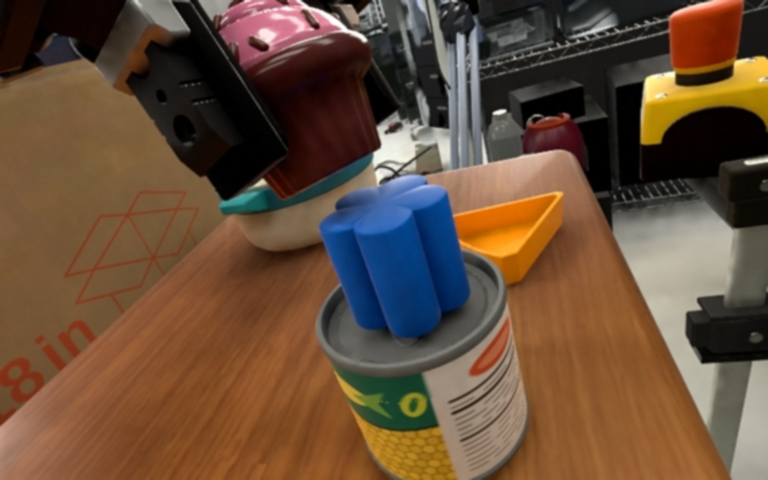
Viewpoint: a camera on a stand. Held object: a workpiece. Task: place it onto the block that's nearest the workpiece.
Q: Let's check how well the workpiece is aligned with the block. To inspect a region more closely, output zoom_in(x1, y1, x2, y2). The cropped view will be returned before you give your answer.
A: zoom_in(200, 10, 540, 350)
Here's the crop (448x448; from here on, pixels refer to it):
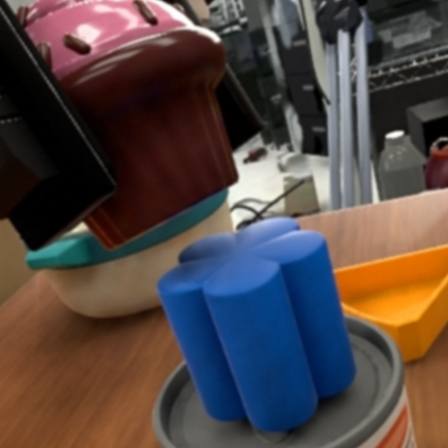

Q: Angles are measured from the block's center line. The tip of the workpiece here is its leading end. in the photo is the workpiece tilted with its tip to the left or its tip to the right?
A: right

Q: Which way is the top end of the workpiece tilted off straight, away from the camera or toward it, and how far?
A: Away from the camera, 16 degrees

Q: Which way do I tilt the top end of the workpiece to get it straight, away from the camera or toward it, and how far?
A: Toward the camera, 16 degrees

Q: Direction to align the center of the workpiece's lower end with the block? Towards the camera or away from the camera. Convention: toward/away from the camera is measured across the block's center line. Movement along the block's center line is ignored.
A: towards
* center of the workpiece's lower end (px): (174, 216)
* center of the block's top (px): (238, 253)
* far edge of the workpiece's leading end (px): (180, 214)
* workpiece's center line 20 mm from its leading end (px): (129, 132)
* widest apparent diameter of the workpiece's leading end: 152 px
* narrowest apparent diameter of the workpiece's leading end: 3 px
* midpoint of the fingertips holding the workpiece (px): (173, 191)
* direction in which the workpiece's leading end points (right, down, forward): [0.47, 0.87, 0.17]
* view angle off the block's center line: 68 degrees
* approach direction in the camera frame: [0.28, 0.85, 0.44]
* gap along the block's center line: 11.0 mm
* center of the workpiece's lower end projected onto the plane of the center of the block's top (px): (190, 260)
